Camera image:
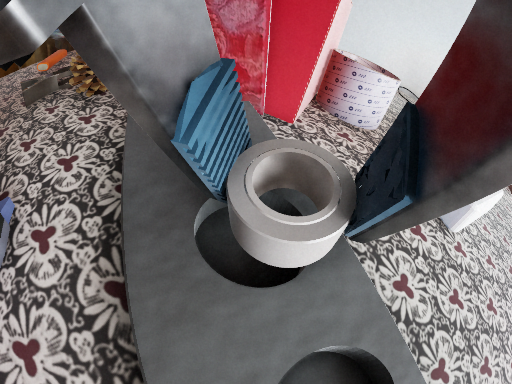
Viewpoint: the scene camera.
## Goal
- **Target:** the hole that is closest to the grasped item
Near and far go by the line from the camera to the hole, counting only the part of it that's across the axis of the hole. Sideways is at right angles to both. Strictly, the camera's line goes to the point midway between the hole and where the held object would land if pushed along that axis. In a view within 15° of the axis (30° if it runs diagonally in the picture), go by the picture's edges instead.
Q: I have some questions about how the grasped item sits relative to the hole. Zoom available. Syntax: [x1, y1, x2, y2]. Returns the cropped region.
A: [130, 60, 400, 330]
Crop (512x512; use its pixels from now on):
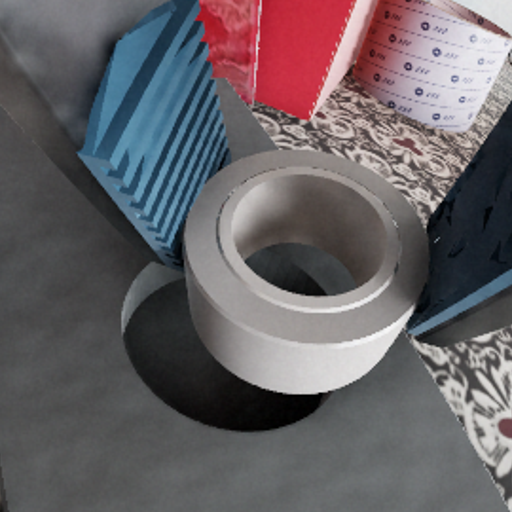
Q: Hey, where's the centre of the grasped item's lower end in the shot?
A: (295, 294)
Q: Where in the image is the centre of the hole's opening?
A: (238, 323)
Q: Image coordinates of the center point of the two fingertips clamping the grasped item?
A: (310, 241)
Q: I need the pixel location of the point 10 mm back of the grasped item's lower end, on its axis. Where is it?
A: (303, 262)
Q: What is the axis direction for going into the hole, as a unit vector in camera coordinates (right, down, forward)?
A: [-0.21, 0.69, 0.69]
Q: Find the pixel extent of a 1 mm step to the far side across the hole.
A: 4.2
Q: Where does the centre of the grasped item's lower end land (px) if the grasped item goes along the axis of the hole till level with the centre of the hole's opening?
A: (285, 314)
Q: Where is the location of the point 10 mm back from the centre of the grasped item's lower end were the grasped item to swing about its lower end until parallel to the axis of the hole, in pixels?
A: (313, 257)
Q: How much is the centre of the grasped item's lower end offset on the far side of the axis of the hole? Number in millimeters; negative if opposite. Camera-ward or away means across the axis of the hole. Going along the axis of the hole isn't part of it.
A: 6.6
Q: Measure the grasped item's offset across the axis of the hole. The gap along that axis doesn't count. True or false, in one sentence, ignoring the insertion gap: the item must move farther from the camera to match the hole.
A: False, it must not move farther from the camera.
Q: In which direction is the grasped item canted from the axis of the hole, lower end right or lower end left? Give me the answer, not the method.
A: Right
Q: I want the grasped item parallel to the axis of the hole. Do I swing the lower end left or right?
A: Left
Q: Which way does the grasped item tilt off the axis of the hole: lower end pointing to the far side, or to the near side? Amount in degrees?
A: Far side, 11°
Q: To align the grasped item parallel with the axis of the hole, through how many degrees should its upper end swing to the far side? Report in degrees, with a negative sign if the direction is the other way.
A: 11
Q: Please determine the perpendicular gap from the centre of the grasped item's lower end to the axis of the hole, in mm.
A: 10.1 mm
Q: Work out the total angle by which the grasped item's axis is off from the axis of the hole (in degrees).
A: 13°
